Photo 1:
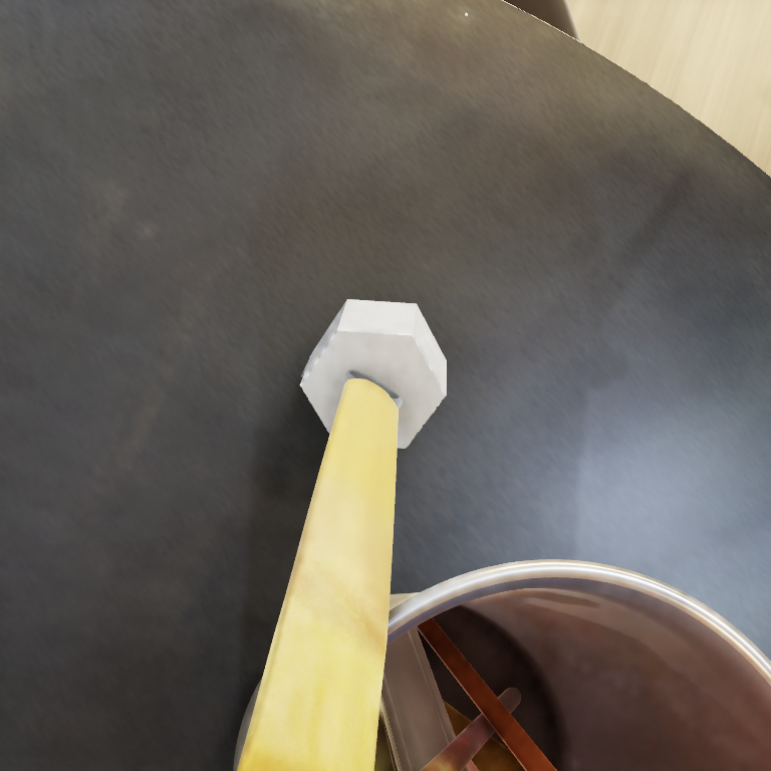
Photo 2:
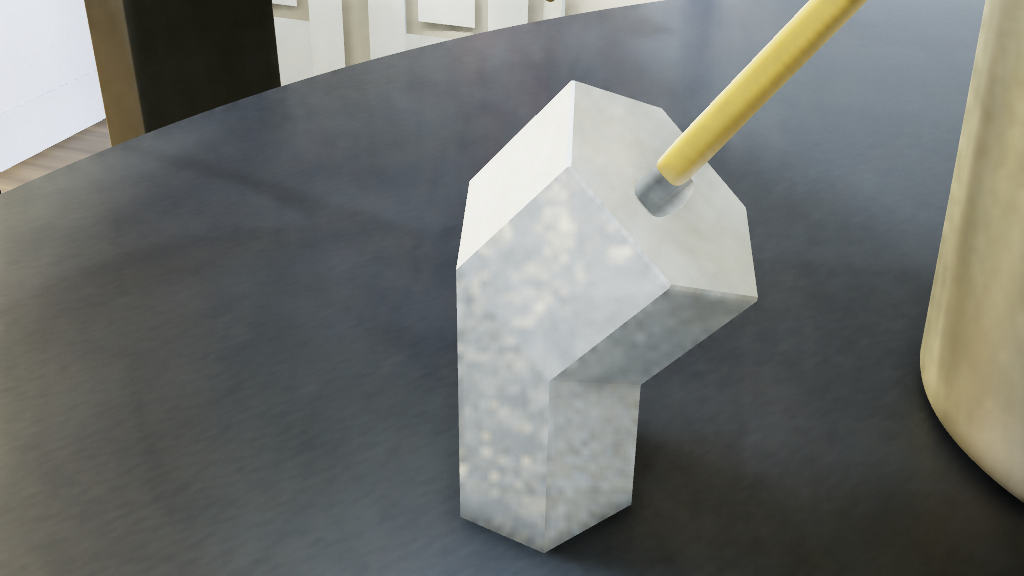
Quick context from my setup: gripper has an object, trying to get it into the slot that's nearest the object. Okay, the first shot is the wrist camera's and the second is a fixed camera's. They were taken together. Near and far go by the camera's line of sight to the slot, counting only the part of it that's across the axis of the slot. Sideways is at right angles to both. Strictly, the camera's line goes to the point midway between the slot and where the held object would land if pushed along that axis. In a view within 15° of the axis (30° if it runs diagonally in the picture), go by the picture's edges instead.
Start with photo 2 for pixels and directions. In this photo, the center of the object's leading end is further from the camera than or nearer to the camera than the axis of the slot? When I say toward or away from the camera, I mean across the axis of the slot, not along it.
Nearer
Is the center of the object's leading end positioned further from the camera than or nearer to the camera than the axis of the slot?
Nearer
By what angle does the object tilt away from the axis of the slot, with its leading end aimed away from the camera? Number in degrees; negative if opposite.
1.4
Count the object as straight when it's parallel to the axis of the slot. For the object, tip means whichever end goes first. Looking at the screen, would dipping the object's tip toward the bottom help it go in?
No
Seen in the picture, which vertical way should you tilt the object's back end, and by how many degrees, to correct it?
Down, 3.0°
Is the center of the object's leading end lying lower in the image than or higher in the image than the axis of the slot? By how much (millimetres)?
Higher, 1.6 mm
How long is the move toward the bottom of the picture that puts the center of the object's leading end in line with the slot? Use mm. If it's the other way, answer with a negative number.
1.6
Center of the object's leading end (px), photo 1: (372, 391)
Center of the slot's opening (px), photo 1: (372, 391)
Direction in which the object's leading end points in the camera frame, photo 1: [0.06, -0.37, 0.93]
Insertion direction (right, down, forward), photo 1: [0.07, -0.42, 0.90]
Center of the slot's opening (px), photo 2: (666, 188)
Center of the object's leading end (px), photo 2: (675, 167)
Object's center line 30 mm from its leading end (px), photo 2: (803, 44)
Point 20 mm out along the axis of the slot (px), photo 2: (752, 115)
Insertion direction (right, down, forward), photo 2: [-0.62, 0.54, 0.56]
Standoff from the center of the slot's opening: 4.2 mm
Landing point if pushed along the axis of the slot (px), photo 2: (658, 182)
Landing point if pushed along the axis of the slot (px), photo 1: (373, 386)
